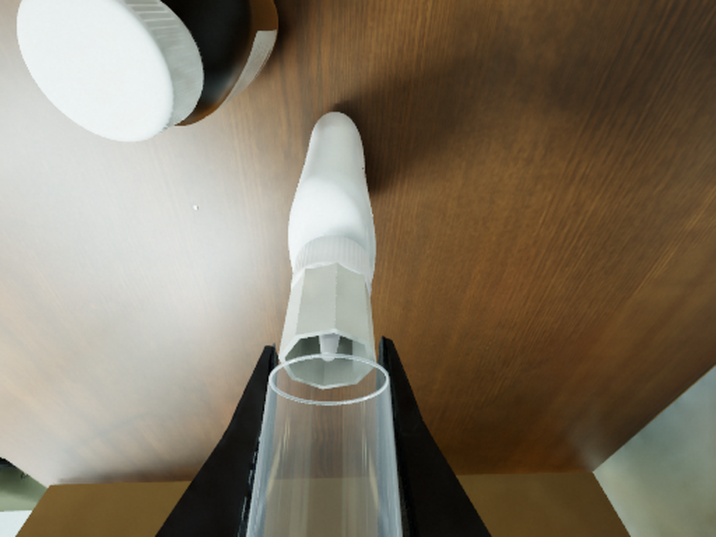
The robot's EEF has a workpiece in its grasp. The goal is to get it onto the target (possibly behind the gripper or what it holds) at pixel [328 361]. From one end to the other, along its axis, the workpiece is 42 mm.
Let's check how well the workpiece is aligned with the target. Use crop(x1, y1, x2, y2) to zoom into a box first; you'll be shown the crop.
crop(140, 197, 480, 537)
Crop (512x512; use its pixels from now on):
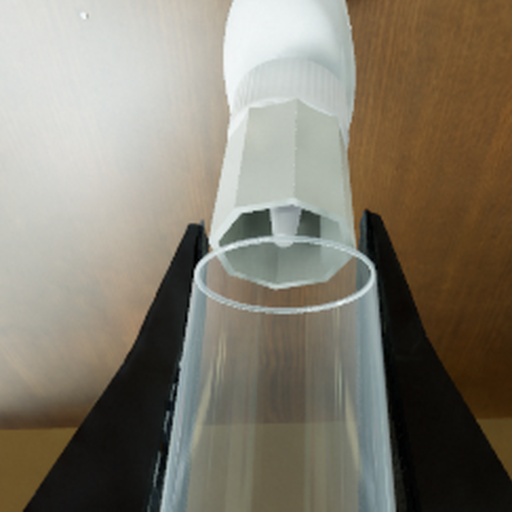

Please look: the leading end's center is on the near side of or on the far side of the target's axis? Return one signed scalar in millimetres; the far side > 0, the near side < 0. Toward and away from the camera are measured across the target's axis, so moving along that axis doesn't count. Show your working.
Leading end at (286, 277), target at (283, 247)
Gap along the axis ≈ 3.5 mm
Pushed straight on, it lands at (287, 260)
Its miss has a component of 12.6 px to the far side
Scale that way ≈ 3.45 px/mm
Offset = 12.6 / 3.45 = 3.7 mm
Final answer: 3.7

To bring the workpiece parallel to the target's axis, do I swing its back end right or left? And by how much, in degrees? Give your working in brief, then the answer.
Leading end at (286, 277)
20 mm back along its center line: (282, 411)
If it were straight, that would be at (281, 403)
The difference has a component of 1.4 px right
At about 7.0 px/mm, that's 1.4 / 7.0 = 0.2 mm
Its back end leans asin(0.2 / 20) = 1° that way, so its leading end points left
Final answer: 1° left

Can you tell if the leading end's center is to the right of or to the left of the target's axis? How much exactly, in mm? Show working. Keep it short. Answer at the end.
Leading end at (286, 277), target at (283, 247)
Gap along the axis ≈ 3.5 mm
Pushed straight on, it lands at (287, 260)
Its miss has a component of 3.6 px right
Scale that way ≈ 5.7 px/mm
Offset = 3.6 / 5.7 = 0.6 mm
Final answer: 0.6 mm right

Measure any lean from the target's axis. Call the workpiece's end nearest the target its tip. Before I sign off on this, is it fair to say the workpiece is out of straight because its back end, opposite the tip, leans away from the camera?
Yes
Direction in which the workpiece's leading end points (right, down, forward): [-0.03, -0.75, 0.66]
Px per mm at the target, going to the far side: 3.5
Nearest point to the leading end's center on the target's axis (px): (283, 264)
